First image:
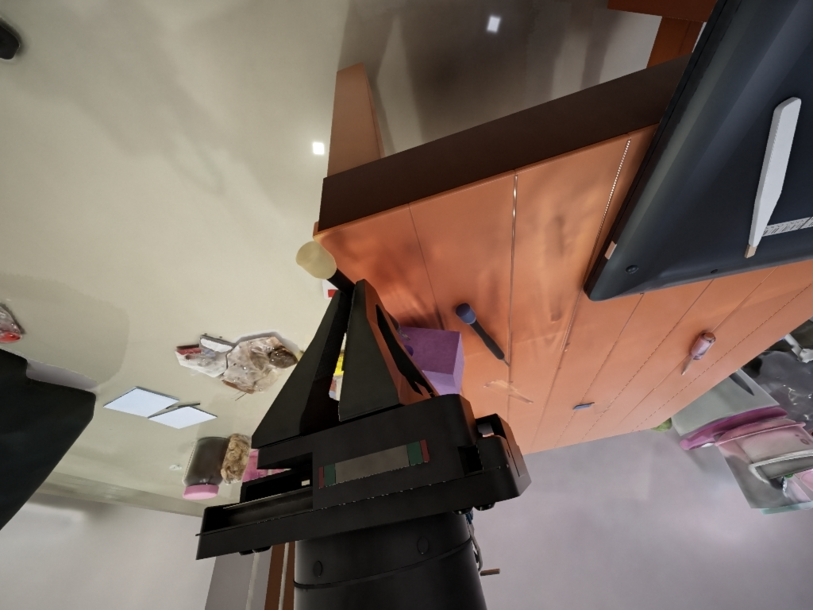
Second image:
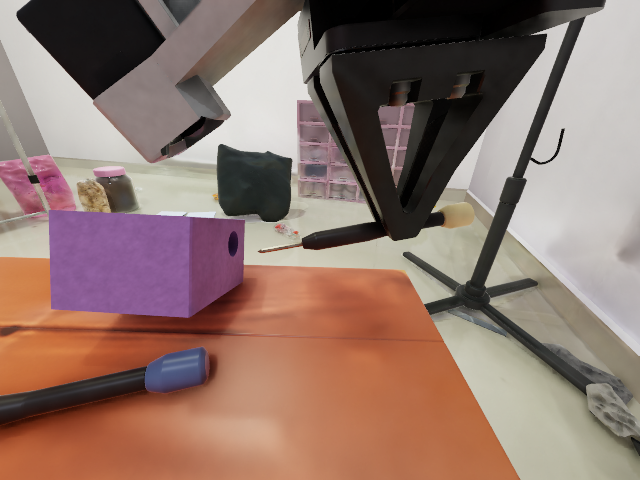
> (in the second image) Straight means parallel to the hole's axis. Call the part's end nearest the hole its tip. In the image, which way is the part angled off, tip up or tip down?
Tip down
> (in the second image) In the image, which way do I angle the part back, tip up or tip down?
Tip up
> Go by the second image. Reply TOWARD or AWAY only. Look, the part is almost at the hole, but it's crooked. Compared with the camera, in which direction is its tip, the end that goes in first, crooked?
TOWARD
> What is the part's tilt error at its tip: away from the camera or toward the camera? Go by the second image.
The tip is off by 7° toward the camera.
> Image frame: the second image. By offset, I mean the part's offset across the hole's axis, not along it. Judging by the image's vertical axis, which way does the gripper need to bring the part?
Up
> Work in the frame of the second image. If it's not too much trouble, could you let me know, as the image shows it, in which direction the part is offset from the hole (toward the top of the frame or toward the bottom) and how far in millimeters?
Toward the bottom of the frame, 3.4 mm
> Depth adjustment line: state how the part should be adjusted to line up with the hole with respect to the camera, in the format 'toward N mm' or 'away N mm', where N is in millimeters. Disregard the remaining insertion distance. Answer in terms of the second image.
away 6.0 mm
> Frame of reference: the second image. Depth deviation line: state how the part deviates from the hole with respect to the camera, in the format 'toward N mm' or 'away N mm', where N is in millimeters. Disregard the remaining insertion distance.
toward 6.0 mm
